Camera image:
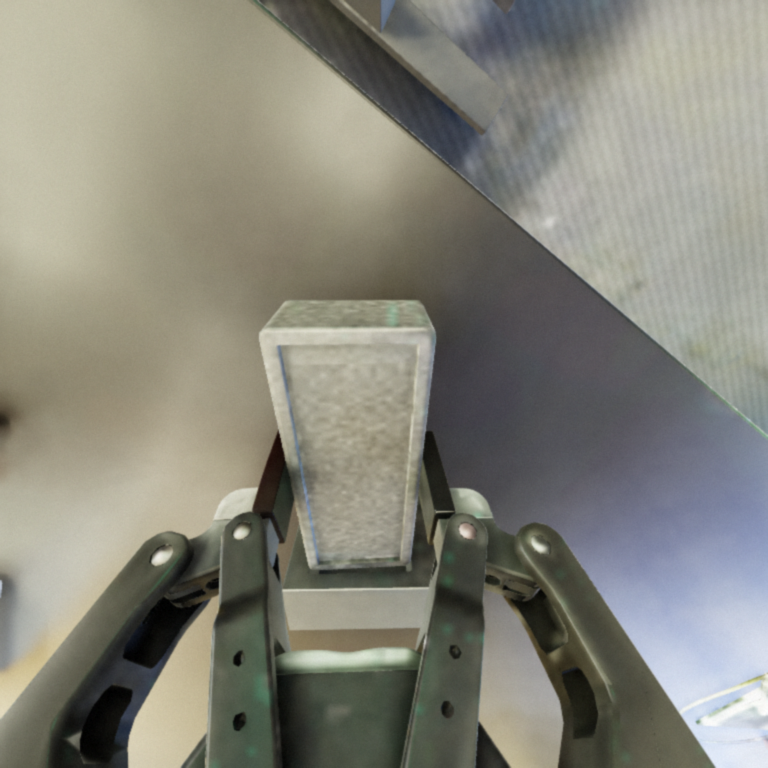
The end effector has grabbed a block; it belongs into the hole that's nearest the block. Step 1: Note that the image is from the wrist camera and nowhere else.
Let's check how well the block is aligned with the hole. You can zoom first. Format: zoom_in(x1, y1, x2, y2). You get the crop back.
zoom_in(180, 250, 570, 640)
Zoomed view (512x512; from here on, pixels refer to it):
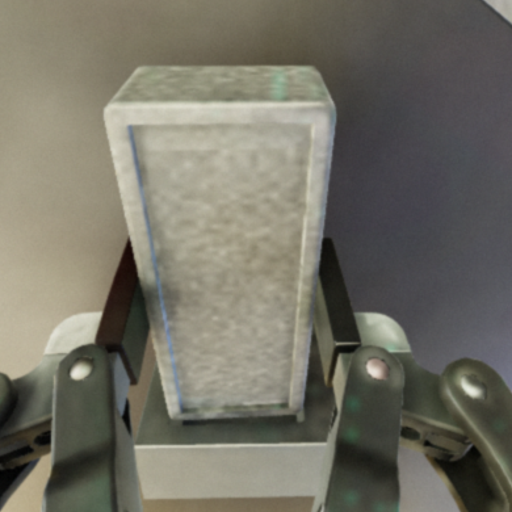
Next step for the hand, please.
Swing the block's tail end 6 deg to the far side, pivoting on its leading end. Then push it straight in.
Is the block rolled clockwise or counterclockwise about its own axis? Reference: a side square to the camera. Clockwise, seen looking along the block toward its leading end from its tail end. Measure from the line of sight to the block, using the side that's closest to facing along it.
clockwise
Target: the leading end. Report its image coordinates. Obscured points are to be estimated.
[238, 383]
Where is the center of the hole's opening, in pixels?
[238, 387]
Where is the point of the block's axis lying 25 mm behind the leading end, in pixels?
[236, 344]
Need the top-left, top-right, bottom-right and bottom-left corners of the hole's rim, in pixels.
[180, 355], [298, 354], [305, 423], [166, 425]
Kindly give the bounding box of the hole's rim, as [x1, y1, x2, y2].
[166, 354, 305, 425]
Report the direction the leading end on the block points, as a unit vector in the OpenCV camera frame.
[-0.02, 0.85, 0.53]
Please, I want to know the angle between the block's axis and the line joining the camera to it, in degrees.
31
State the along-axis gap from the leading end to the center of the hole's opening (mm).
2.7
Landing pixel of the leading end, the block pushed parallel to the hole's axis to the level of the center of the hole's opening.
[238, 387]
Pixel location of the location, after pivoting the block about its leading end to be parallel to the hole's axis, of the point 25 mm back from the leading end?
[236, 338]
